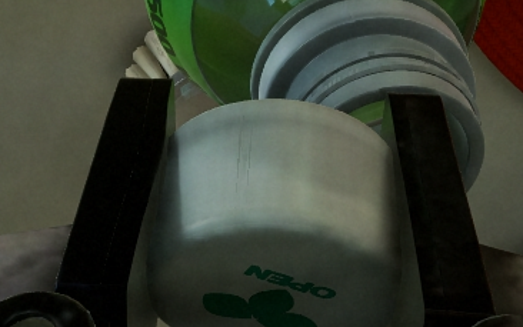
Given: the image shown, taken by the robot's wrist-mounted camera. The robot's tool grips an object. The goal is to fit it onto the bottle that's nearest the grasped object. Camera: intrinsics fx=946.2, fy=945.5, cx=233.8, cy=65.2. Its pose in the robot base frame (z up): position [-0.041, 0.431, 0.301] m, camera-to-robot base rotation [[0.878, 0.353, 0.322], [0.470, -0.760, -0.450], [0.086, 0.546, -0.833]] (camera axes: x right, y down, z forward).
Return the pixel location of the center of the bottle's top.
(390, 165)

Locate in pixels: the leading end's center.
(276, 174)

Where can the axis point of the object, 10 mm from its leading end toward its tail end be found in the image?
(274, 244)

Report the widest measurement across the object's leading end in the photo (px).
244

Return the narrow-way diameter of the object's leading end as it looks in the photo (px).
148

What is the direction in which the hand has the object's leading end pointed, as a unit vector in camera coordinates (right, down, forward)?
[0.05, -0.72, 0.69]

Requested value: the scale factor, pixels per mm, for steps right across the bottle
7.7

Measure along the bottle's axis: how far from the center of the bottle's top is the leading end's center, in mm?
5.8 mm

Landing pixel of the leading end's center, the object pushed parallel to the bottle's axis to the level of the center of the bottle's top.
(270, 145)

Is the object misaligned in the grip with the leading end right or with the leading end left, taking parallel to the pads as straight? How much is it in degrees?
0°

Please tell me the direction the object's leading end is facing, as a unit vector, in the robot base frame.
[0.01, 0.27, -0.96]

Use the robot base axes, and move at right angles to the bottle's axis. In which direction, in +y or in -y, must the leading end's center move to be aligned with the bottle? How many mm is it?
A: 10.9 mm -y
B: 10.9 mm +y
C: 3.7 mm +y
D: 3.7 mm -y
C

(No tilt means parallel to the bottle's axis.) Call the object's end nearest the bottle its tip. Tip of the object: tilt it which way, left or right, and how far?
11° to the left

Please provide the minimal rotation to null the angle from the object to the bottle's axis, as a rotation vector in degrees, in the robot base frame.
[-15, 1, 0]

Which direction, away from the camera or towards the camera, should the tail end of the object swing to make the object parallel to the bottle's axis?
towards

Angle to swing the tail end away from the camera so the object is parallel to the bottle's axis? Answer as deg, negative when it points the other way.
-11

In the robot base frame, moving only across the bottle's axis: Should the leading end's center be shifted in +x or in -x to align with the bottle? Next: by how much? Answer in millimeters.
16.0 mm +x

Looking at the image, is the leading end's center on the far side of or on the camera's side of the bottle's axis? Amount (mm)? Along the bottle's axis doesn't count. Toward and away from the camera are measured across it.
8.3 mm to the camera's side

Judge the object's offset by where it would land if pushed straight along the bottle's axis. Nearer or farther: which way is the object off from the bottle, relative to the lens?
Nearer
